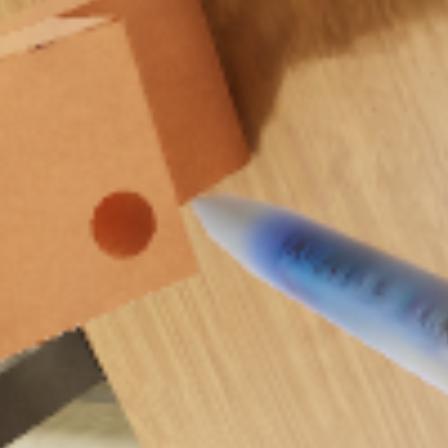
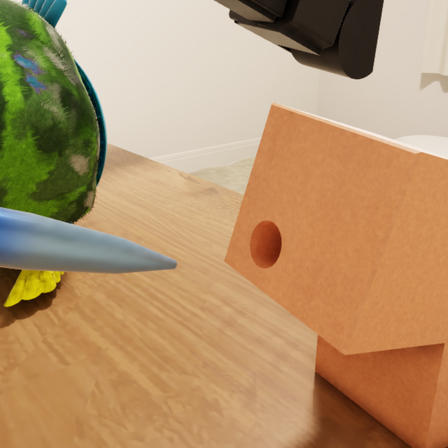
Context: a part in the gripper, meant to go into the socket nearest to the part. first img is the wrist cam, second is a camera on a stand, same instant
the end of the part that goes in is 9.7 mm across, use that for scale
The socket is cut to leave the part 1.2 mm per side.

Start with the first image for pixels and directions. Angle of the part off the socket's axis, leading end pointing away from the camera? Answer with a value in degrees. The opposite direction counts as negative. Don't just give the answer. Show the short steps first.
If it were straight, the part would be seen about 25° from end-on
It's seen about 21° from end-on
Its rear end leans 25 - 21 = 4° toward the camera, so its leading end points away from the camera
Final answer: +4

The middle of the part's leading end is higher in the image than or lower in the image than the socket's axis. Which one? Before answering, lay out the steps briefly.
Leading end at (197, 202), socket at (123, 224)
Gap along the axis ≈ 29.0 mm
Pushed straight in, it lands at (129, 182)
Its miss has a component of 41.8 px up in the image
Scale that way ≈ 5.69 px/mm
Offset = 41.8 / 5.69 = 7.3 mm
Final answer: higher

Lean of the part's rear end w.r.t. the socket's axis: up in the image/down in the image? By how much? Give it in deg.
4 degrees down
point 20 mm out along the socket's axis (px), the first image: (168, 241)
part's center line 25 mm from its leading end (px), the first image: (257, 234)
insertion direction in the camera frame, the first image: [-0.43, -0.24, 0.87]
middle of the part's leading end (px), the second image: (174, 264)
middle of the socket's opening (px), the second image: (265, 244)
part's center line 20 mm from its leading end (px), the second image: (83, 250)
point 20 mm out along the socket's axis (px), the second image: (198, 239)
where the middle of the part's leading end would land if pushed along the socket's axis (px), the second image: (277, 268)

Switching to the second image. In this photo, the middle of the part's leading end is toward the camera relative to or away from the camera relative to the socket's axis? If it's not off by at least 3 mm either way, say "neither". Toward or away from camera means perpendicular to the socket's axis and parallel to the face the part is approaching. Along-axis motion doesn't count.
toward

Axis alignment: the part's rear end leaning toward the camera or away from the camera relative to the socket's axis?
toward

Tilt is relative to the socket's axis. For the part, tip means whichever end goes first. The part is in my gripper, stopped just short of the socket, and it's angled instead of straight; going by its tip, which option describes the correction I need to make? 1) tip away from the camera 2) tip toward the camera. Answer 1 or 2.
2
